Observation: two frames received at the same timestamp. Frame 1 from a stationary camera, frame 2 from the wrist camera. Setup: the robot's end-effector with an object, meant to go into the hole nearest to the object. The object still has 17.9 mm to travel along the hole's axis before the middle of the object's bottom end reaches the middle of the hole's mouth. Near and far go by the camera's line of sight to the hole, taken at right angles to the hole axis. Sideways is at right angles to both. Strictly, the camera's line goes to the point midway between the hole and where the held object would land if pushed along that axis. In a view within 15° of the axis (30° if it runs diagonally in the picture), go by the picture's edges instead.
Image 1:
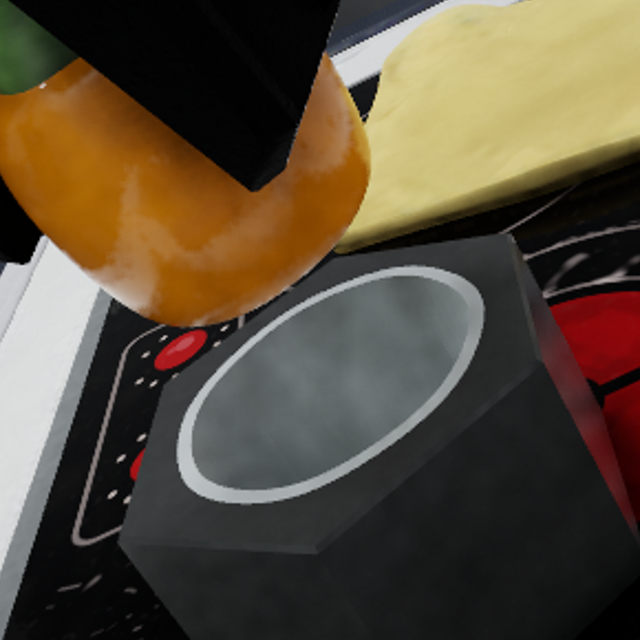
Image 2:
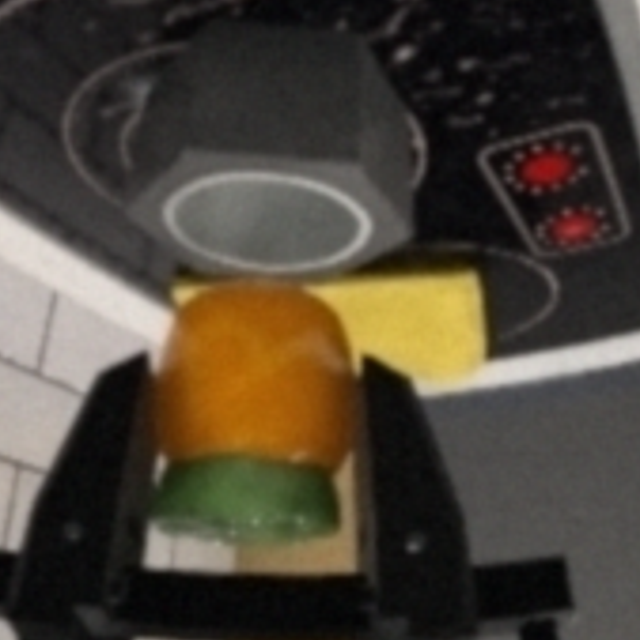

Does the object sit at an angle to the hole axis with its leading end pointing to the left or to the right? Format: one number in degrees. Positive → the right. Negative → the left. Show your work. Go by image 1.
Leading end at (267, 246)
10 mm back along its center line: (221, 185)
If it were straight, that would be at (227, 180)
The difference has a component of 7.5 px to the left
At about 8.51 px/mm, that's 7.5 / 8.51 = 0.9 mm
Its back end leans asin(0.9 / 10) = 5° that way, so its leading end points to the right
=> 5
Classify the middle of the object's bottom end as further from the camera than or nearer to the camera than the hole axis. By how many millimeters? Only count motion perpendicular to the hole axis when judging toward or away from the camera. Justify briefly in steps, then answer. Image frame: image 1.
Image 1: leading end at (267, 246), hole at (326, 373)
Image 2: leading end at (260, 310), hole at (266, 227)
Let g be the gap along the axis, d the offset away from image 1's camera, and s the offset to the right in image 1
s ≈ 2.0 mm
In image 1 it looks 16.8 mm out along the axis: 0.88 g + 0.48 d = 16.8
In image 2 it looks 0.3 mm across the axis (right is positive): 0.75 d - 0.67 s = 0.3
Solving: g = 17.9 mm, d = 2.2 mm
=> Further, 2.2 mm
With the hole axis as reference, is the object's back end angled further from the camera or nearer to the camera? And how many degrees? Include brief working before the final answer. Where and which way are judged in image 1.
If it were straight, the object would be seen about 68° from end-on
It's seen about 66° from end-on
Its back end leans 68 - 66 = 2° nearer to the camera, so its leading end points further from the camera
=> Nearer, 2 degrees
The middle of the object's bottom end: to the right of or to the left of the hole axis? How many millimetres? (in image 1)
Right, 2.0 mm
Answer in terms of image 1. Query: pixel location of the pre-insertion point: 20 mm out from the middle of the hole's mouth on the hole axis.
(248, 247)
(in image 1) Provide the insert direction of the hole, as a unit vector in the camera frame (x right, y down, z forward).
[0.44, 0.82, 0.36]
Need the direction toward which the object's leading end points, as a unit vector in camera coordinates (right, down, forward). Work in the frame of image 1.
[0.50, 0.76, 0.41]
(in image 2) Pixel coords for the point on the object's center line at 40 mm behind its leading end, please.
(248, 502)
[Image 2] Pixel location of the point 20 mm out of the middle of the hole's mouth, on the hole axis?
(259, 314)
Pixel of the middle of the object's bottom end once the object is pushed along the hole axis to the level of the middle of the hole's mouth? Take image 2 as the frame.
(267, 233)
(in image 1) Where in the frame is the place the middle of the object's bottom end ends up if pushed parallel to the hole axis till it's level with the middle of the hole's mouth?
(335, 358)
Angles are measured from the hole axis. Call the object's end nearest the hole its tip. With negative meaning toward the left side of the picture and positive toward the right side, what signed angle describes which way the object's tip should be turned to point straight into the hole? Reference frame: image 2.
+2°
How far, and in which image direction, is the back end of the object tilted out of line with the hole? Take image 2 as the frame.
2° to the right
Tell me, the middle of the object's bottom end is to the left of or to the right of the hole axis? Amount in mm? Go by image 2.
Right, 0.3 mm
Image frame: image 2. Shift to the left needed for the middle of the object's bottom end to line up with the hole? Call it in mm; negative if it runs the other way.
0.3
